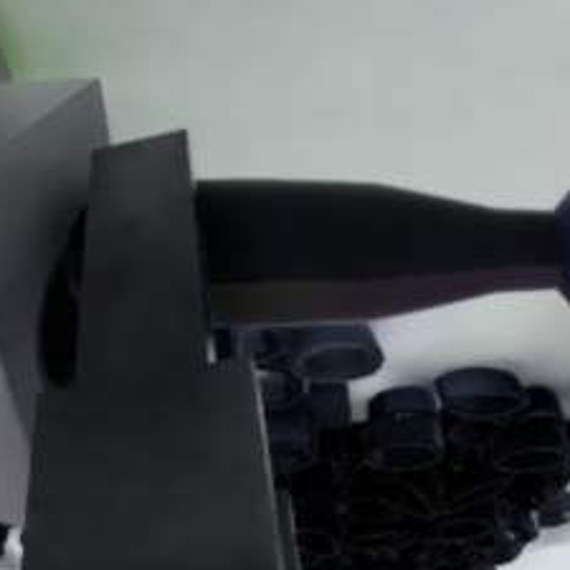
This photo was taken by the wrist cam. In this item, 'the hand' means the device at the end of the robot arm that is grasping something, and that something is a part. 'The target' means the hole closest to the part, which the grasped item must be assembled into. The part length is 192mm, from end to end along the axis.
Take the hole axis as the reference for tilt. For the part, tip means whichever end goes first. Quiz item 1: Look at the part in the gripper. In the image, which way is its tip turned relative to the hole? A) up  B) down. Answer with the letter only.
B
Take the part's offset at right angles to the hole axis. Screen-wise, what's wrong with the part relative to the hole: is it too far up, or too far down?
It's too far up on the screen.
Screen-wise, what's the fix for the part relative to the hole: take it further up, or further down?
Take it further down on the screen.
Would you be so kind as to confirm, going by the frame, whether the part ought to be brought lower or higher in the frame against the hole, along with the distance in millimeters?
Lower, 12.4 mm
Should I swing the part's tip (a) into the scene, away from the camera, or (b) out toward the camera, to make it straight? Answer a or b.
b
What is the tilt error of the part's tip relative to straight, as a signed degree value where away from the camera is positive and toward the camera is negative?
+2°
